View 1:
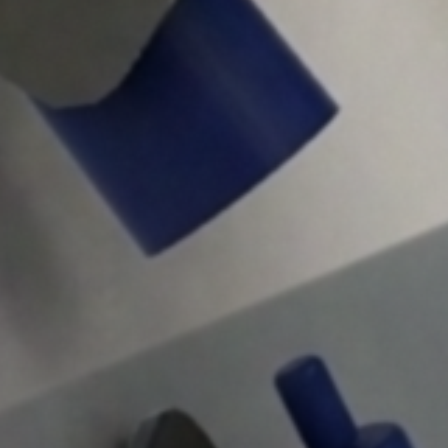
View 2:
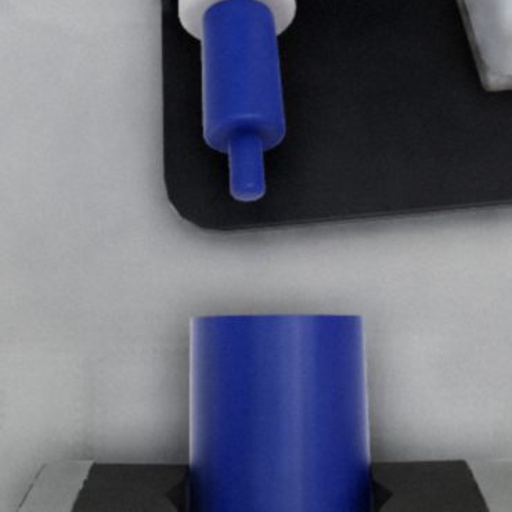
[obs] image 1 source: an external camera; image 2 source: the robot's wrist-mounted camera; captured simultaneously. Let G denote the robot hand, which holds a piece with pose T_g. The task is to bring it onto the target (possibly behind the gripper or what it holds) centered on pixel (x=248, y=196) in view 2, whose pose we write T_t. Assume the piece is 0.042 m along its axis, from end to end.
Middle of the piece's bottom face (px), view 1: [242, 182]
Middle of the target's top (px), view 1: [293, 363]
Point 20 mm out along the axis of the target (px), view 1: [176, 141]
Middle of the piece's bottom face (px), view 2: [277, 317]
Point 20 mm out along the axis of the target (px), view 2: [261, 372]
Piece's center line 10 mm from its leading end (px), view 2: [278, 422]
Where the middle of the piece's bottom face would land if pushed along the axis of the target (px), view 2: [264, 183]
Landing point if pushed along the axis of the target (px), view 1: [333, 354]
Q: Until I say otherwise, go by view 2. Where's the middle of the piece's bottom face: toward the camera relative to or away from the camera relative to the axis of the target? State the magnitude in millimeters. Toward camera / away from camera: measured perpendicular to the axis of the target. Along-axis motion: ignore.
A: 3.7 mm toward
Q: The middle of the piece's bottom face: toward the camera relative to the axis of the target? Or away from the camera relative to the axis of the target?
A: Toward
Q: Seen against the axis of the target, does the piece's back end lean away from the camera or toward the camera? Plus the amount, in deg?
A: 11.8° away
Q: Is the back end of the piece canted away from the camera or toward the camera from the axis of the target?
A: Away
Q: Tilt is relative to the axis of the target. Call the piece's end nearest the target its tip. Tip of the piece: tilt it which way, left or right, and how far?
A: 4.4° to the left
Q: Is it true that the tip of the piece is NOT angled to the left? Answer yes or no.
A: yes
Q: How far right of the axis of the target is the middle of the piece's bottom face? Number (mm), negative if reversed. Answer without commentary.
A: 2.2
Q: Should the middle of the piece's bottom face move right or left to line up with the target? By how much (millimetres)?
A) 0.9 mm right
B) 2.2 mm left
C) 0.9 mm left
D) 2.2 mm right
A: B
